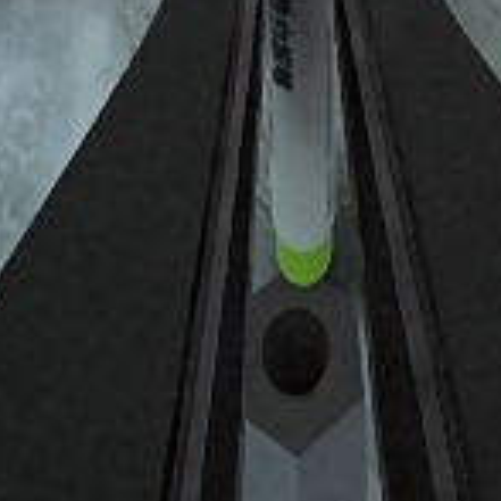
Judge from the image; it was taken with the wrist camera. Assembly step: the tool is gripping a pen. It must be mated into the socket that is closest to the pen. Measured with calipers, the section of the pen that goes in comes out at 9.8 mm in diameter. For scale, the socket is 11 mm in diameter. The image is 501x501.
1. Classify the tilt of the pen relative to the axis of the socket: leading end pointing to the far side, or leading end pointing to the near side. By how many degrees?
far side, 12°
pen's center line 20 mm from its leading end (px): [302, 146]
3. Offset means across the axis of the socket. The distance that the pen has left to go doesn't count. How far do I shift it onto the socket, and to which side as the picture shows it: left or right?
1.6 mm to the left
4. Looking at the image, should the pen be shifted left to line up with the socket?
Yes
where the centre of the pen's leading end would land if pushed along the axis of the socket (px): [305, 371]
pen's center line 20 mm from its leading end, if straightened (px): [302, 117]
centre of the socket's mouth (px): [295, 349]
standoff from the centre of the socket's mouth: 18.3 mm
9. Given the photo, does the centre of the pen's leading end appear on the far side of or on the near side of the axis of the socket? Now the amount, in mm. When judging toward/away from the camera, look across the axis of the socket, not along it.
near side, 2.7 mm
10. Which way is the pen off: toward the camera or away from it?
Toward the camera, 2.7 mm.
